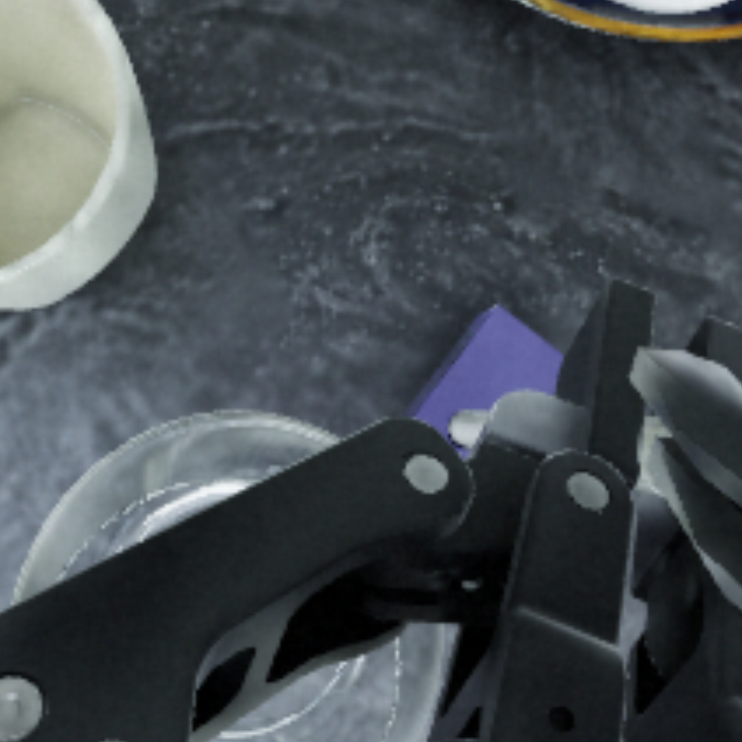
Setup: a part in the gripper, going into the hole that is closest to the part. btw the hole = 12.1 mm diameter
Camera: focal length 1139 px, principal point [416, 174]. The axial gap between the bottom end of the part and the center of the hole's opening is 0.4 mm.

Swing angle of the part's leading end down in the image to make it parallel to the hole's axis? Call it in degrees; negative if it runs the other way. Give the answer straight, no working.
+1.1
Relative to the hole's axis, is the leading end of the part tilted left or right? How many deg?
right, 1.0 deg
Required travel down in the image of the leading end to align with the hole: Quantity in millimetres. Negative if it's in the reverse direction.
+0.7
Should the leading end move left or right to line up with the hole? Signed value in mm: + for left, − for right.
-0.3
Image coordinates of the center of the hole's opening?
[467, 430]
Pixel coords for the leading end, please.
[466, 428]
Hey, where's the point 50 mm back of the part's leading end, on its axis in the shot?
[490, 431]
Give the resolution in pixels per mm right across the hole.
3.3
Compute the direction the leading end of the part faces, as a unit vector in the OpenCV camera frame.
[-0.08, 0.20, 0.98]
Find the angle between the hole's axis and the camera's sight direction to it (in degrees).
8.2 deg
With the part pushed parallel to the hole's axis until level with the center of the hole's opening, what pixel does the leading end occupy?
[466, 428]
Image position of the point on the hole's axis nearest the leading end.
[467, 430]
